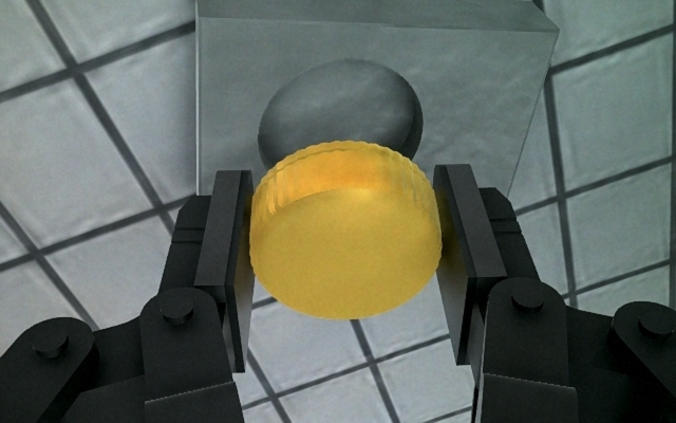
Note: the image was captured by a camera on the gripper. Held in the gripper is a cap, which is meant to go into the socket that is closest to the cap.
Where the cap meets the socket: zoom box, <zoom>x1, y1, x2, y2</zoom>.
<zoom>150, 0, 530, 380</zoom>
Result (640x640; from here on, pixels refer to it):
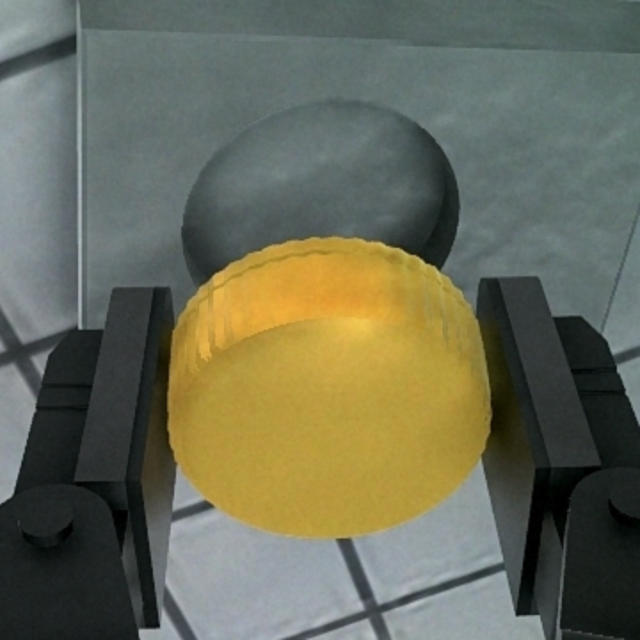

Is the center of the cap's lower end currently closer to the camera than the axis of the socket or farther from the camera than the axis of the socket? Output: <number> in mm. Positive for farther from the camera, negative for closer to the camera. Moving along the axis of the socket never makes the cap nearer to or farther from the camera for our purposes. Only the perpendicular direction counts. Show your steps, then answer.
Leading end at (325, 362), socket at (323, 229)
Gap along the axis ≈ 31.2 mm
Pushed straight in, it lands at (285, 232)
Its miss has a component of 8.6 px closer to the camera
Scale that way ≈ 5.72 px/mm
Offset = 8.6 / 5.72 = 1.5 mm
Final answer: -1.5

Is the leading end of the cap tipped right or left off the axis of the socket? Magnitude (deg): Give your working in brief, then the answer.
Leading end at (325, 362)
10 mm back along its center line: (329, 418)
If it were straight, that would be at (341, 413)
The difference has a component of 13.0 px left
At about 8.29 px/mm, that's 13.0 / 8.29 = 1.6 mm
Its tail end leans asin(1.6 / 10) = 9° that way, so its leading end points right
Final answer: 9° right

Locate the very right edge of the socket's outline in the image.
(457, 183)

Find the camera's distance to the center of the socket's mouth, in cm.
18.1 cm

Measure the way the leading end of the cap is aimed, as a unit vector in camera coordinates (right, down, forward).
[-0.04, -0.66, 0.75]

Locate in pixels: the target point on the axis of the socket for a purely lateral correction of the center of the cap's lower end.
(369, 357)

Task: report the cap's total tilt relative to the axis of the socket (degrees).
9
